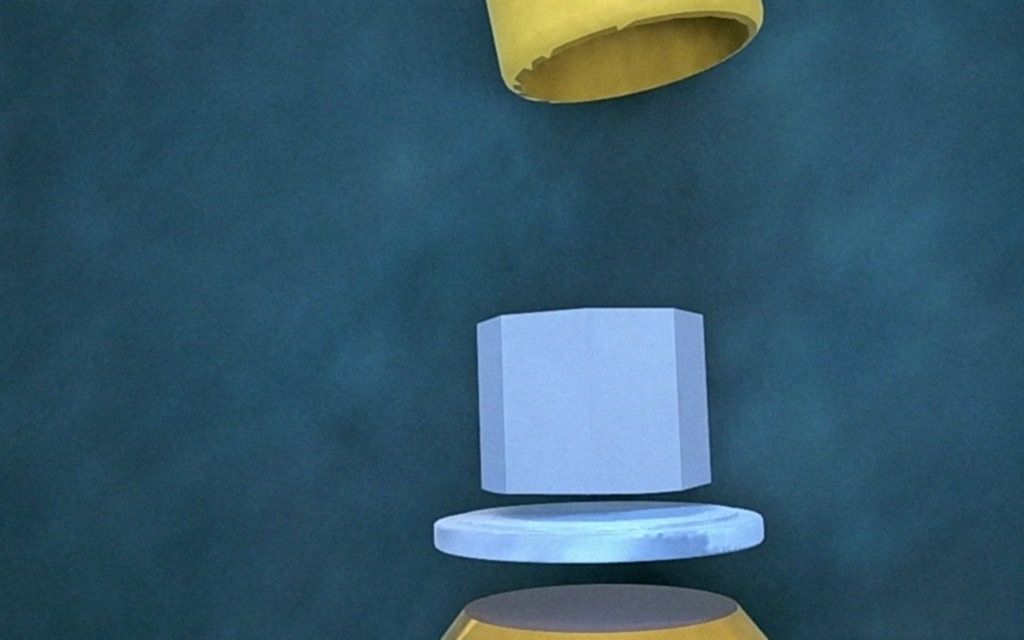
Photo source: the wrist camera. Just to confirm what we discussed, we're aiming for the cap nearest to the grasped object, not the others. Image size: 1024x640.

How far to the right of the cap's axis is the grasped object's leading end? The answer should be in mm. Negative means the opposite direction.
-11
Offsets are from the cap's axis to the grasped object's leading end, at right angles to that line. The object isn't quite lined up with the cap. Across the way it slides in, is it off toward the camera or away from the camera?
toward
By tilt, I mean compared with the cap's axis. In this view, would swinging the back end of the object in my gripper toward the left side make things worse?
Yes
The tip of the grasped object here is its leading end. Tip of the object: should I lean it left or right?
Left.
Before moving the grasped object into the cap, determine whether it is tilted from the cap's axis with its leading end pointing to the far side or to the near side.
Far side
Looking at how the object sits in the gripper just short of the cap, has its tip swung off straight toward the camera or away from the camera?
Its tip has swung 3° away from the camera.
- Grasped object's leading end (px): [588, 319]
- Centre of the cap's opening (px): [634, 62]
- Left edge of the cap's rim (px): [521, 89]
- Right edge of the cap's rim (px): [750, 34]
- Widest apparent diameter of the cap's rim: 234 px
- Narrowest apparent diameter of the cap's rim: 64 px
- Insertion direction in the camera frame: [-0.20, -0.98, 0.07]
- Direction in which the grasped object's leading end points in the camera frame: [-0.03, -1.00, 0.09]
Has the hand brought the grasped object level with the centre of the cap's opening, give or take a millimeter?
No
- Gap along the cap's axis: 27 mm
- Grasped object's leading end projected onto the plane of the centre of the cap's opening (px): [538, 77]
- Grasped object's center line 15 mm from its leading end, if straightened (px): [617, 457]
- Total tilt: 10 degrees
